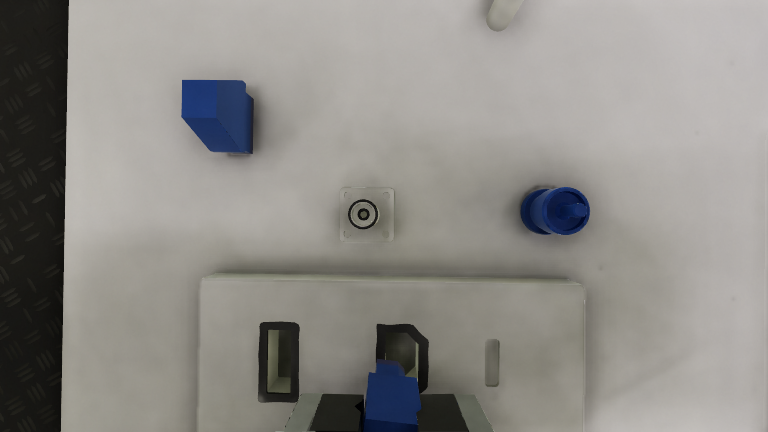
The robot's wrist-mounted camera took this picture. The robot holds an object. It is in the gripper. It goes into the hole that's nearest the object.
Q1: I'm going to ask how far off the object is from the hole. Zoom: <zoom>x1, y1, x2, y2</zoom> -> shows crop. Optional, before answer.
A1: <zoom>300, 262, 470, 432</zoom>
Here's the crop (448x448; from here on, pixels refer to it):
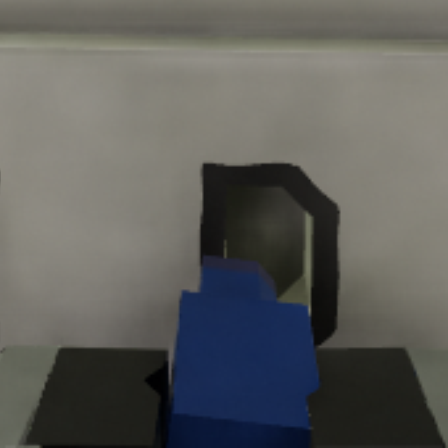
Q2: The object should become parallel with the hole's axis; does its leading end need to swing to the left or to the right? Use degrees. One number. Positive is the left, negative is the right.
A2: -0.6
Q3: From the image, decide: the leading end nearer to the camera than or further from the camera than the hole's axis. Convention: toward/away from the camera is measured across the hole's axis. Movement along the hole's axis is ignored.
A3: further
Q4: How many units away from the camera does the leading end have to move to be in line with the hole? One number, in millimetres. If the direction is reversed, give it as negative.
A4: -3.8
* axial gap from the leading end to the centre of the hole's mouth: 6.9 mm
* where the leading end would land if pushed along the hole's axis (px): [230, 301]
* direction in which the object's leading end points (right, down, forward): [0.00, -0.13, 0.99]
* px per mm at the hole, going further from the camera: 8.8
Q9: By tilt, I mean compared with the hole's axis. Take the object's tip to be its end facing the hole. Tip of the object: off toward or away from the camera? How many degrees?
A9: Toward, 7.9°
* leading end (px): [230, 332]
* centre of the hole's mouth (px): [268, 267]
